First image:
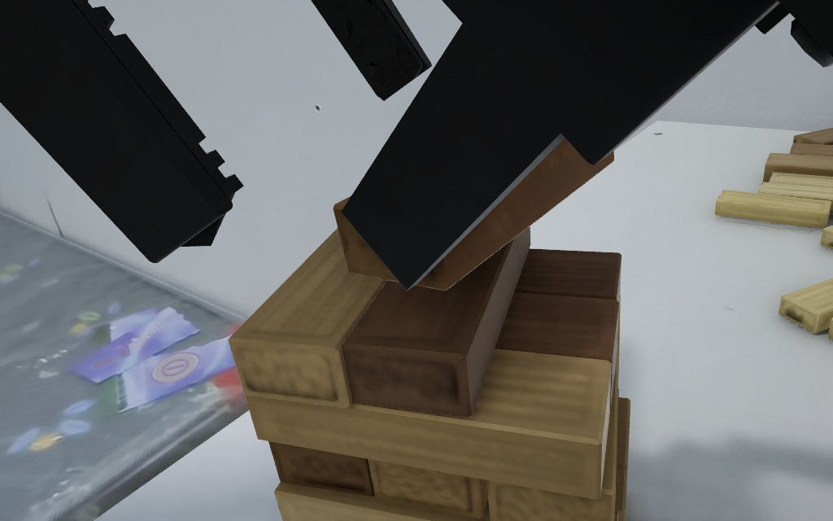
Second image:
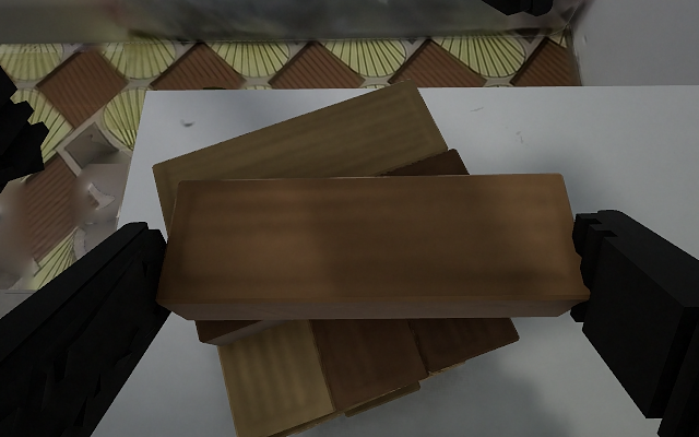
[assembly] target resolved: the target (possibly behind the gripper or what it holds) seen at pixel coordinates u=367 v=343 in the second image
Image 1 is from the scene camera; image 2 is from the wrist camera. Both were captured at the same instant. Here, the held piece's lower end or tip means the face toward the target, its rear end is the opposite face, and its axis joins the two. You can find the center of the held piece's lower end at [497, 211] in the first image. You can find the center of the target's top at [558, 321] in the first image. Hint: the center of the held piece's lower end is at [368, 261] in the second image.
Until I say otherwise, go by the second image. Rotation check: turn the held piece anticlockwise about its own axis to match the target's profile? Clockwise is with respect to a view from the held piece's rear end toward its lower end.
Yes
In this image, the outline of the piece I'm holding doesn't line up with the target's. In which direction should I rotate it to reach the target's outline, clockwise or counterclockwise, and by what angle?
Counterclockwise, 19°.
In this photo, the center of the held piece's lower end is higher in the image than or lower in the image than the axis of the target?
Higher
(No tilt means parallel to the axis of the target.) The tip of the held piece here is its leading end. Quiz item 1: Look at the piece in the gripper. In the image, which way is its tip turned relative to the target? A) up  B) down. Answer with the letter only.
B
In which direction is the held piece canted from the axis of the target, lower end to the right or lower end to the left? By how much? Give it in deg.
0°
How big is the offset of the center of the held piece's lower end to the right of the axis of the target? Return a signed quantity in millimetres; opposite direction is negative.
0.5
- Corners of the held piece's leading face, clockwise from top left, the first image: [346, 274], [529, 160], [615, 162], [446, 293]
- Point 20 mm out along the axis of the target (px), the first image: [557, 232]
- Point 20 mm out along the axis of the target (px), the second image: [366, 335]
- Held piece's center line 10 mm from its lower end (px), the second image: [369, 240]
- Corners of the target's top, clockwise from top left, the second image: [305, 313], [394, 280], [433, 375], [336, 412]
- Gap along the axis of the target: 21.9 mm
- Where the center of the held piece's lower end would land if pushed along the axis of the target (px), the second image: [368, 284]
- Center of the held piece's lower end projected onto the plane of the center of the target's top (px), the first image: [503, 304]
